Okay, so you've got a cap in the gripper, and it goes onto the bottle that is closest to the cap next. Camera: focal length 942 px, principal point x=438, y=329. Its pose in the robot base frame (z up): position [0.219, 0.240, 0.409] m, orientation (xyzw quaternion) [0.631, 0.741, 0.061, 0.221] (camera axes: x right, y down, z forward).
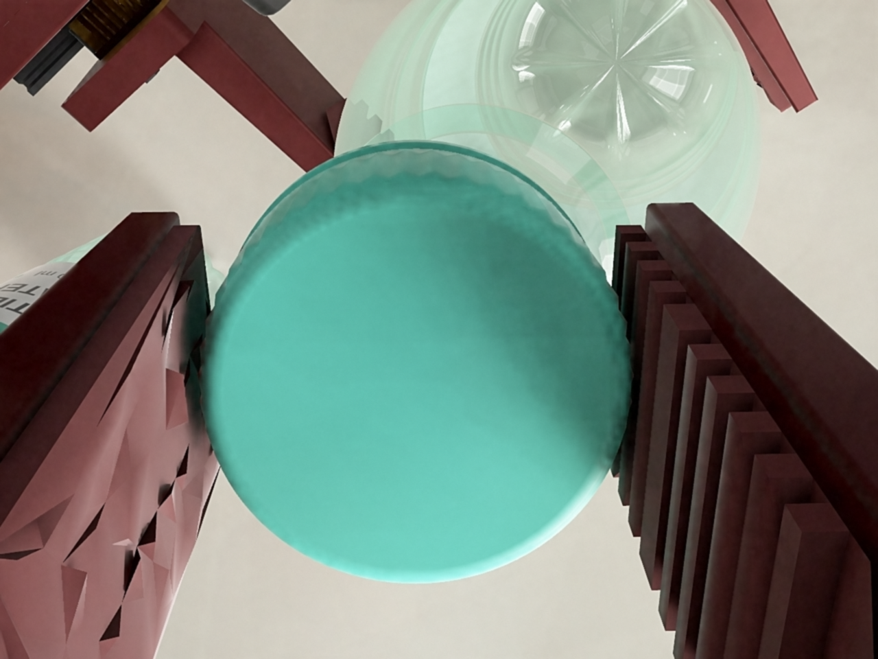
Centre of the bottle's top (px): x=471, y=271
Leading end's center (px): x=415, y=327
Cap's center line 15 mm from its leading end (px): x=417, y=388
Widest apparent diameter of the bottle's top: 327 px
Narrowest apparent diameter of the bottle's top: 301 px
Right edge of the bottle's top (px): x=637, y=284
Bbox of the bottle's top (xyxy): [318, 106, 636, 417]
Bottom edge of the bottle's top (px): x=469, y=416
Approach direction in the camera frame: [0.25, -0.37, 0.89]
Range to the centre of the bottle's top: 9.8 cm
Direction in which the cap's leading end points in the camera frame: [-0.03, -0.30, 0.95]
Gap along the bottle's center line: 15.2 mm
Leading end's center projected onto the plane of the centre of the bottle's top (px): x=455, y=274
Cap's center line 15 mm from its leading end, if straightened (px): x=361, y=401
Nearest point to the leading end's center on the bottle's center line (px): x=433, y=324
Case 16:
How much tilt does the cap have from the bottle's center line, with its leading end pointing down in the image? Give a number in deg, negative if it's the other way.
5
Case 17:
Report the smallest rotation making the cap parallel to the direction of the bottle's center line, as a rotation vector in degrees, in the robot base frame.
[16, 7, 0]
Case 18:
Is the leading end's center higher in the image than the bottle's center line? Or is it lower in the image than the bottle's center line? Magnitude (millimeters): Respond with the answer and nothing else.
Lower, 0.5 mm
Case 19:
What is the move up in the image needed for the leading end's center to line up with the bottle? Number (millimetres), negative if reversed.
0.5
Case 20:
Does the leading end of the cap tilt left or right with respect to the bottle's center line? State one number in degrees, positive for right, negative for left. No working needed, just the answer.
-16
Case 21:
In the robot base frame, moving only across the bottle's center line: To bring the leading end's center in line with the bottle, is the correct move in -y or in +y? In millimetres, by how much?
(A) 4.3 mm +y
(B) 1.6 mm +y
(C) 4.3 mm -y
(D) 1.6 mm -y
B
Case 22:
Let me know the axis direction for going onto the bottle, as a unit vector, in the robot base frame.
[0.00, 0.00, -1.00]
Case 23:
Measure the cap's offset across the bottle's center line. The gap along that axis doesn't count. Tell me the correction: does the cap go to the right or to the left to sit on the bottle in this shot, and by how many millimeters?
To the right, 1.7 millimeters
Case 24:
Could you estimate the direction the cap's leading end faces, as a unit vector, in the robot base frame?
[0.12, -0.27, -0.96]
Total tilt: 17 degrees
